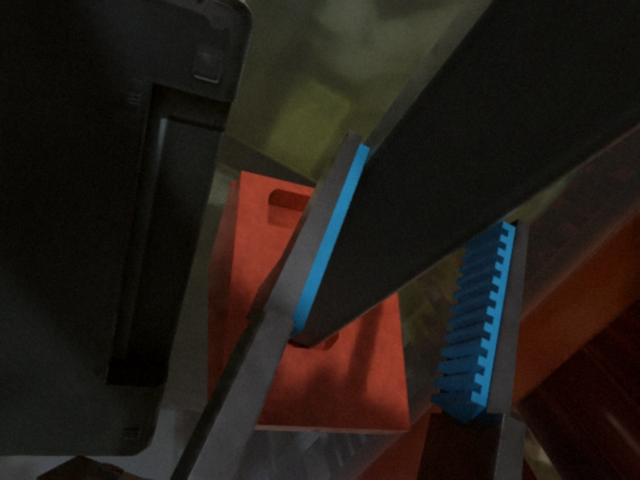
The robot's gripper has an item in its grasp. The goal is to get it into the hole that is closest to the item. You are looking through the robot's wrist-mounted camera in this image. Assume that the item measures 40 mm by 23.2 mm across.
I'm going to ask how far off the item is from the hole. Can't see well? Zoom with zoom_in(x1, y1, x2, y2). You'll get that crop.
zoom_in(190, 100, 570, 480)
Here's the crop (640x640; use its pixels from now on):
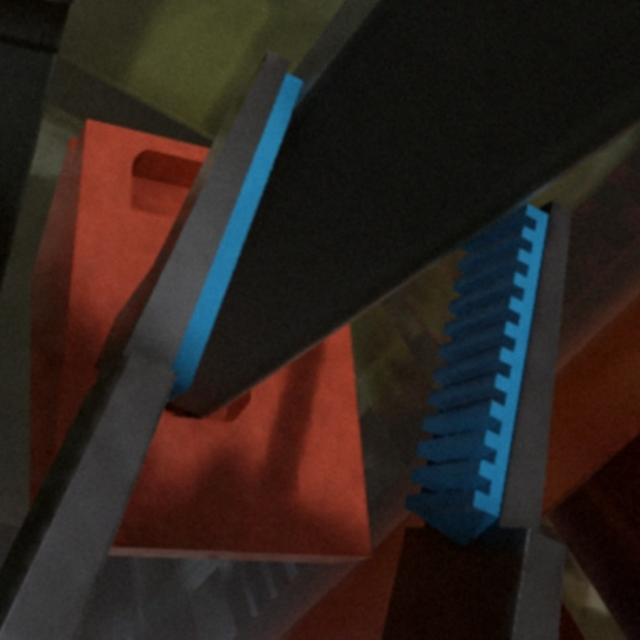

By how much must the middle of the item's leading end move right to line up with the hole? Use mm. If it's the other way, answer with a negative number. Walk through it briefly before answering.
Leading end at (172, 361), hole at (187, 376)
Gap along the axis ≈ 6.8 mm
Pushed straight in, it lands at (164, 368)
Its miss has a component of 23.3 px left
Scale that way ≈ 3.25 px/mm
Offset = 23.3 / 3.25 = 7.2 mm
Answer: 7.2

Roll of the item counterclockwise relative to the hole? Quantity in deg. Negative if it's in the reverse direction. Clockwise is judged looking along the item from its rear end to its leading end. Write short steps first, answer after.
Across its leading end, its midline runs from (108, 332) to (235, 390)
Matched to the hole, that would run from (103, 353) to (237, 369)
So it's rolled about 18° clockwise
Answer: -18

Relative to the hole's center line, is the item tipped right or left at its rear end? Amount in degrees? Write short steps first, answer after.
Leading end at (172, 361)
50 mm back along its center line: (242, 295)
If it were straight, that would be at (248, 295)
The difference has a component of 6.0 px left
At about 4.02 px/mm, that's 6.0 / 4.02 = 1.5 mm
Its rear end leans asin(1.5 / 50) = 2° that way, so its leading end points right
Answer: Left, 2°

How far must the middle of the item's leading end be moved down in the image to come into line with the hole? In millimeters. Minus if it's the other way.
1.5

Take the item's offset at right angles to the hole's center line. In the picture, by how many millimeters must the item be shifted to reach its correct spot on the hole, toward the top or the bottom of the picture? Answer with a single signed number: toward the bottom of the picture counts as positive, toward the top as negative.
+1.5 mm
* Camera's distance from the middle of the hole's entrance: 22.5 cm
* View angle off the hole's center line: 27°
